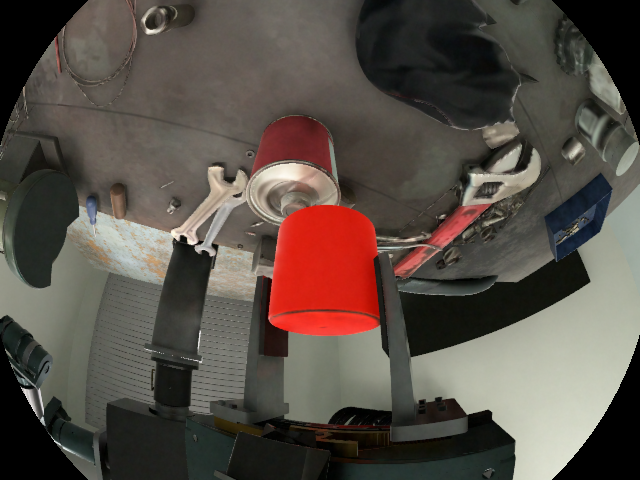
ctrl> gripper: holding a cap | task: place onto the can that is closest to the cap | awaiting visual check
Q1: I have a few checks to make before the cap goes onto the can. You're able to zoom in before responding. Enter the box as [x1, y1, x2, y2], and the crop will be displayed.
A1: [210, 100, 430, 320]
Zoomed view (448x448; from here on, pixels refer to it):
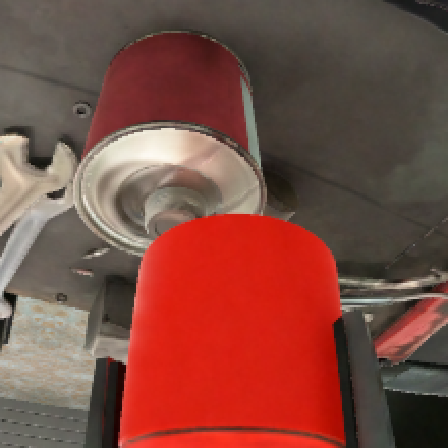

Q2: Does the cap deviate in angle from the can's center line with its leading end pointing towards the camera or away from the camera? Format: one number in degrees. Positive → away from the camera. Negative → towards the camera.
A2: 0

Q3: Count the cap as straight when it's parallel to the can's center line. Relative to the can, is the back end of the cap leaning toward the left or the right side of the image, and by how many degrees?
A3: Toward the left side, 3 degrees

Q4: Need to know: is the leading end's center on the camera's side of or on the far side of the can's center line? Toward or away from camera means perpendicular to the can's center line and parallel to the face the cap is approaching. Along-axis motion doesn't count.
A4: camera's side

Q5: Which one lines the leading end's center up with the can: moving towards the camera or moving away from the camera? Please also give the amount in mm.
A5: 13.7 mm away

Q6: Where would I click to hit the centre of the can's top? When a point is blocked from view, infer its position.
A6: (175, 228)

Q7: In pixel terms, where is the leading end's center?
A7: (238, 281)

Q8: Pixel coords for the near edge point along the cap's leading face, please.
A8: (244, 213)

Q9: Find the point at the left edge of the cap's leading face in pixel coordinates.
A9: (140, 277)

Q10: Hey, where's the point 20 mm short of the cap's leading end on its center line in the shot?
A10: (237, 343)

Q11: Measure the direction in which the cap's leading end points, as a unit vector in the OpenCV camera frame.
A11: [0.02, -0.82, 0.57]

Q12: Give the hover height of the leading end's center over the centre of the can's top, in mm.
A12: 32.1

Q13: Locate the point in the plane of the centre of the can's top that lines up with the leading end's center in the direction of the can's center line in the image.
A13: (232, 200)

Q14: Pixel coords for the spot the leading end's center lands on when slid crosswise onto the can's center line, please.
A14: (173, 307)

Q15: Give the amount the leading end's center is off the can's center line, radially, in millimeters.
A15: 23.7
